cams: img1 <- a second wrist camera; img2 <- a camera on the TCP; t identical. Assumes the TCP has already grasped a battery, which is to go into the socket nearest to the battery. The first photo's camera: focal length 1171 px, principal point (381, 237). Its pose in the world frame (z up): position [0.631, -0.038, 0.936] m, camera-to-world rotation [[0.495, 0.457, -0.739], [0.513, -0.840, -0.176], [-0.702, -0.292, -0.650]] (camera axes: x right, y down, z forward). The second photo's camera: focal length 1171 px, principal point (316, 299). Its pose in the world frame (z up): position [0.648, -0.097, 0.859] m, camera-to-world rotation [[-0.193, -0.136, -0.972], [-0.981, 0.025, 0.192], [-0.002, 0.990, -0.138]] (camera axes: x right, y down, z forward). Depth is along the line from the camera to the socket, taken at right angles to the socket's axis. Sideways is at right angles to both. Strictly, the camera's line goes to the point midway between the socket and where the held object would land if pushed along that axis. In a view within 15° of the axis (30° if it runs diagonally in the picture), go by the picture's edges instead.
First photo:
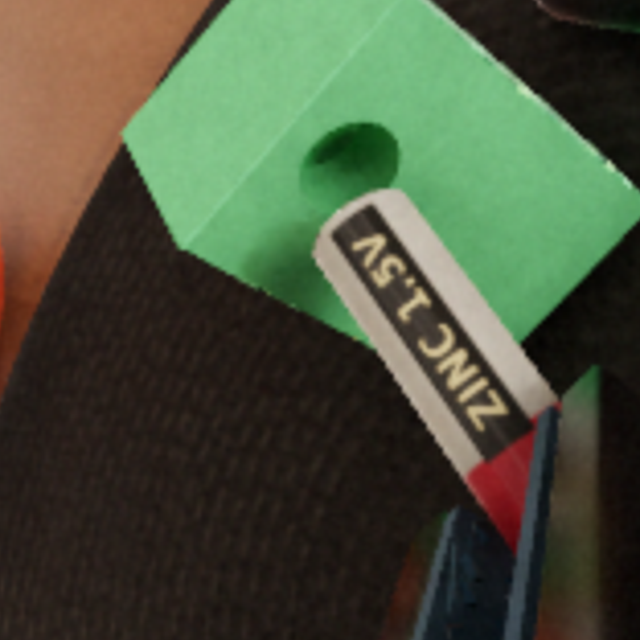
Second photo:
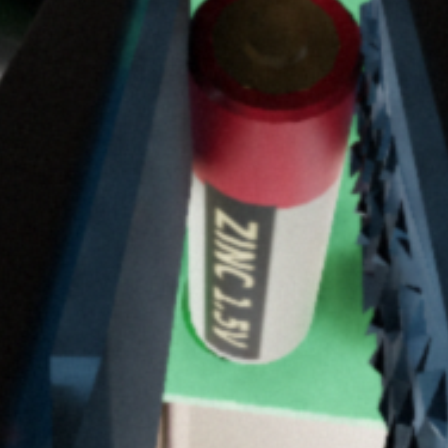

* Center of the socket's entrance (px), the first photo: (350, 169)
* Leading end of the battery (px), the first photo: (357, 221)
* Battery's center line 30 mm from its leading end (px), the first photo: (490, 410)
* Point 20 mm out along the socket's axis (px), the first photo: (415, 256)
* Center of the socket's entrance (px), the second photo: (240, 302)
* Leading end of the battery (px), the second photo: (251, 310)
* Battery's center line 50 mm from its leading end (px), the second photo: (276, 36)
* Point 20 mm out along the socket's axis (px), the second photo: (217, 276)
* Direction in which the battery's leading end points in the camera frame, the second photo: [-0.09, 0.43, 0.90]
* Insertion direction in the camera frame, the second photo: [0.06, 0.14, 0.99]
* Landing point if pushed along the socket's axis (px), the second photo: (260, 321)
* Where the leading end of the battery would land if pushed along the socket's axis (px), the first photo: (326, 179)

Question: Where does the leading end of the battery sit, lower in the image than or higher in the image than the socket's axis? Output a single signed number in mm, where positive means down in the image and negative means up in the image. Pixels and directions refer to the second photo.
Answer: +2

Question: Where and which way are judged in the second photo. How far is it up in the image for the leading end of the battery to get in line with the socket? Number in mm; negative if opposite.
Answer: +2

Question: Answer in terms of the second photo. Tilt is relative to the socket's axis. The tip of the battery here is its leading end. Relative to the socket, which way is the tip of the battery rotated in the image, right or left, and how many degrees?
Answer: Left, 8.1 degrees

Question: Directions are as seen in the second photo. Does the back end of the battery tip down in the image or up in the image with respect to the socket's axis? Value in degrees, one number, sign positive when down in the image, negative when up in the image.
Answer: -17.3

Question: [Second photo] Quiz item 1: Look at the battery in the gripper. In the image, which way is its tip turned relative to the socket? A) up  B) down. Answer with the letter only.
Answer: B
